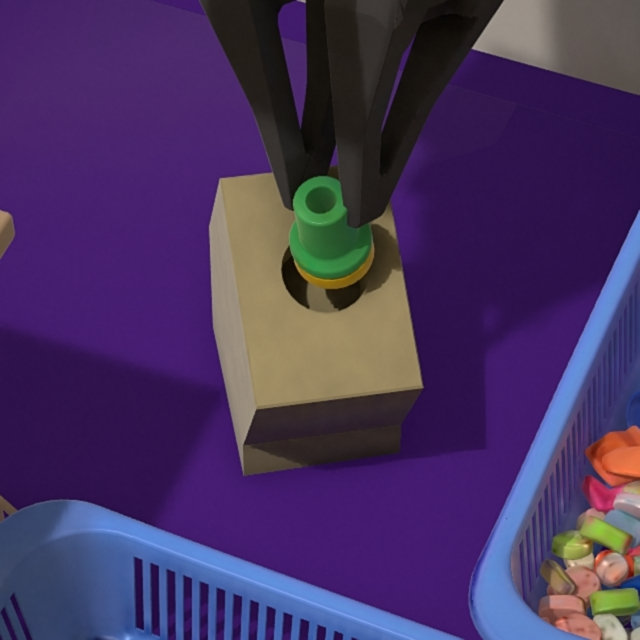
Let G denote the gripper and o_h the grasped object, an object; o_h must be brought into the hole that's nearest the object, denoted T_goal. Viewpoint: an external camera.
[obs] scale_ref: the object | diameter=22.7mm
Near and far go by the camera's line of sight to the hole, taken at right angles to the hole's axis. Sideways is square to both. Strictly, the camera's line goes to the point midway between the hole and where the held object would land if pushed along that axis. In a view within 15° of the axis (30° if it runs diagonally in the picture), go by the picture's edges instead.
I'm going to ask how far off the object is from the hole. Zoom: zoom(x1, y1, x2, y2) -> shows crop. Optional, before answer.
zoom(210, 180, 390, 360)
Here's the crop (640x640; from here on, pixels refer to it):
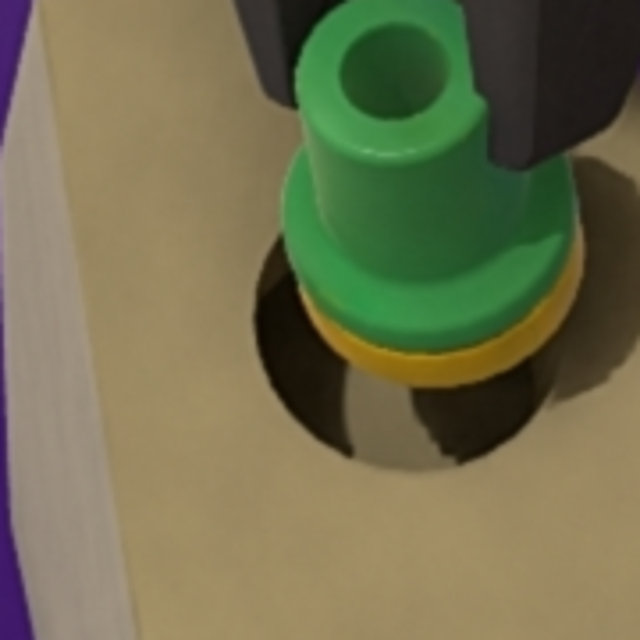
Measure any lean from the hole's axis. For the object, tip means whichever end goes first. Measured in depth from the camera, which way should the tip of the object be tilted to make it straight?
Away from the camera
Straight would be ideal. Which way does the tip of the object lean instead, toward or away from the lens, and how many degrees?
Toward the lens, 5°
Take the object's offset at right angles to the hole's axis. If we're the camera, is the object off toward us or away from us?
away from us
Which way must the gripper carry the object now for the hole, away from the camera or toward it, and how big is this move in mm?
Toward the camera, 4 mm.
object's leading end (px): [441, 261]
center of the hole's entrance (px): [409, 320]
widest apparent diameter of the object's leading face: 288 px
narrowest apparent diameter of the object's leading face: 252 px
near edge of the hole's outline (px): [355, 461]
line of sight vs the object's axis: 28 degrees
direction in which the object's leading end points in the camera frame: [0.12, 0.43, 0.89]
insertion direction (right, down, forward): [-0.11, 0.28, 0.95]
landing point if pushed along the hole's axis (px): [434, 279]
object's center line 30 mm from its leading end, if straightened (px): [489, 139]
